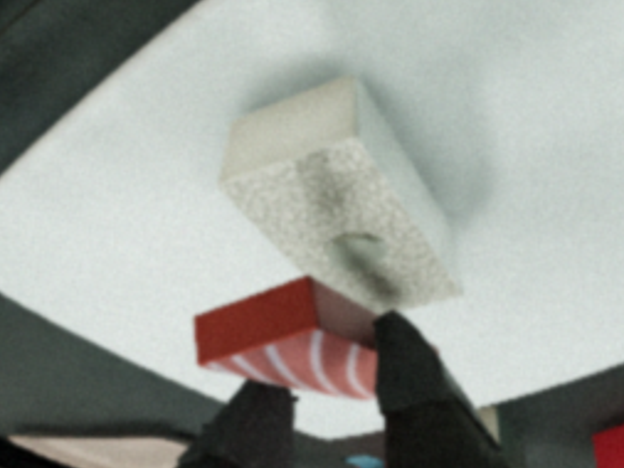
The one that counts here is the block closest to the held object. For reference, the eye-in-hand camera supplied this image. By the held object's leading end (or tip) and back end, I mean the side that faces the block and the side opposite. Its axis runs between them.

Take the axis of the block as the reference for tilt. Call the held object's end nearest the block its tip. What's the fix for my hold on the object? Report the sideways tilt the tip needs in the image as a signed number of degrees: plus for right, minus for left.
12°

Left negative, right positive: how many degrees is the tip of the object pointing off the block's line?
-12°

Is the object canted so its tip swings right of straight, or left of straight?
Left

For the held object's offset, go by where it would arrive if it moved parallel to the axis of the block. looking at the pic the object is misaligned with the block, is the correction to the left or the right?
to the right

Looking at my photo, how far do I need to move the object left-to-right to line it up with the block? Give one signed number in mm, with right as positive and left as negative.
+3.7 mm

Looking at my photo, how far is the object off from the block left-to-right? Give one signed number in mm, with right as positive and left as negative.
-3.7 mm

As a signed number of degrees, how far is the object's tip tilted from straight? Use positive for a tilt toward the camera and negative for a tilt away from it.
+9°

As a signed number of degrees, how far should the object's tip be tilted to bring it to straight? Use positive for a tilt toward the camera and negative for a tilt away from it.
-9°
